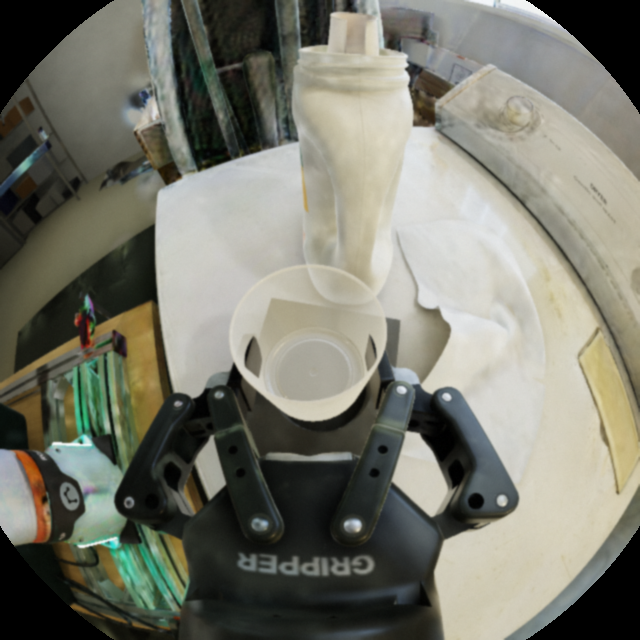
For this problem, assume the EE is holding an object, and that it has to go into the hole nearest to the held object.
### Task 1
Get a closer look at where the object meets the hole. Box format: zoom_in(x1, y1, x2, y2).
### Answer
zoom_in(190, 280, 410, 500)
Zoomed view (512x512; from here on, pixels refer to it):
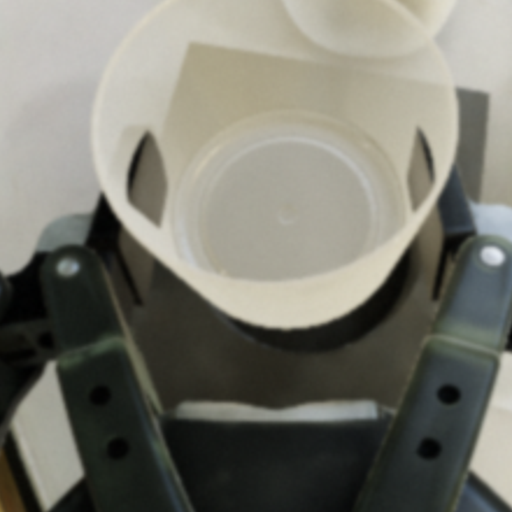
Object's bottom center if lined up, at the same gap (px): x=304, y=227

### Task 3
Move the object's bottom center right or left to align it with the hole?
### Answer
Right
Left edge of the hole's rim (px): x=185, y=230

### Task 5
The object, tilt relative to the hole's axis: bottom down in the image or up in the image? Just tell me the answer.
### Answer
Down

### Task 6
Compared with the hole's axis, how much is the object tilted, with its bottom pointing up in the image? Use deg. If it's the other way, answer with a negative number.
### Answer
-6
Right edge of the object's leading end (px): x=399, y=214
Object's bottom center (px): x=288, y=216
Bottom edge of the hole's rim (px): x=305, y=353
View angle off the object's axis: 19 deg

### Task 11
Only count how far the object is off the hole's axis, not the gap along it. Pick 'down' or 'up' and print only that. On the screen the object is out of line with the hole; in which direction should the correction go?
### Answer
down
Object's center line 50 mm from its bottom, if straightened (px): x=276, y=156
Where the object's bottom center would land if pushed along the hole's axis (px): x=289, y=221

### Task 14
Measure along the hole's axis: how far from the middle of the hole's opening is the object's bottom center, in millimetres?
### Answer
Unclear when looking along the axis: probably 3 to 20 mm. A look from the side would help.
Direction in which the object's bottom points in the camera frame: [0.03, 0.51, 0.86]
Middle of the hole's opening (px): x=305, y=232
